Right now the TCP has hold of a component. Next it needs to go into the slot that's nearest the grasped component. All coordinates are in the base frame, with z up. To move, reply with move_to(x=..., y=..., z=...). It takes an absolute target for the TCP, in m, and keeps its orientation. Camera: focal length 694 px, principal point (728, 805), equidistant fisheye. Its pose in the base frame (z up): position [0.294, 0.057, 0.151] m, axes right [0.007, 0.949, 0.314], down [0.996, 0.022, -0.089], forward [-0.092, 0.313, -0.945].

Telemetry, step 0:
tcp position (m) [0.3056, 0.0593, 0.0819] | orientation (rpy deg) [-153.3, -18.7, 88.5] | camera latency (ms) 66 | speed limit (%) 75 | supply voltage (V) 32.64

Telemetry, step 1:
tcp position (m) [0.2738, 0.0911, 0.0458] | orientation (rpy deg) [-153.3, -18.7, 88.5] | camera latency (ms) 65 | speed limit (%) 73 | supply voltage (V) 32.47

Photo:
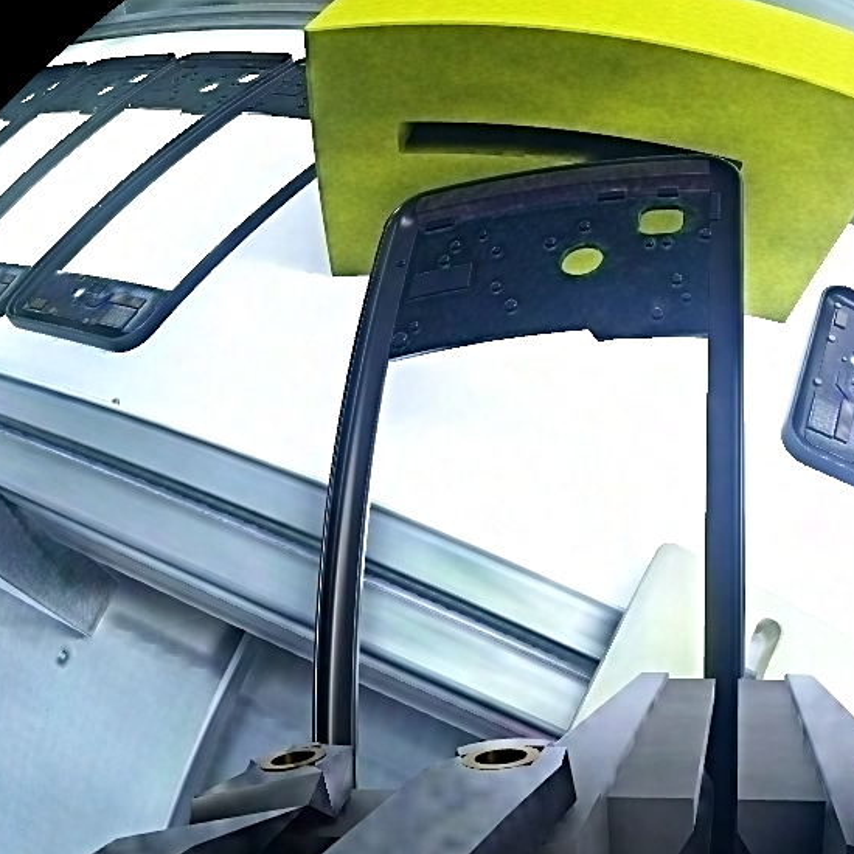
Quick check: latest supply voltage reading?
32.47 V
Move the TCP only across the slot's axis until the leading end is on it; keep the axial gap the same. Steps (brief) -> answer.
Now at [0.2738, 0.0911, 0.0458]
Move by [0.0000, 0.0001, -0.0018]
x: 0.2738 + 0.0000 = 0.2738
y: 0.0911 + 0.0001 = 0.0912
z: 0.0458 - 0.0018 = 0.0440
=> move_to(x=0.2738, y=0.0912, z=0.0440)
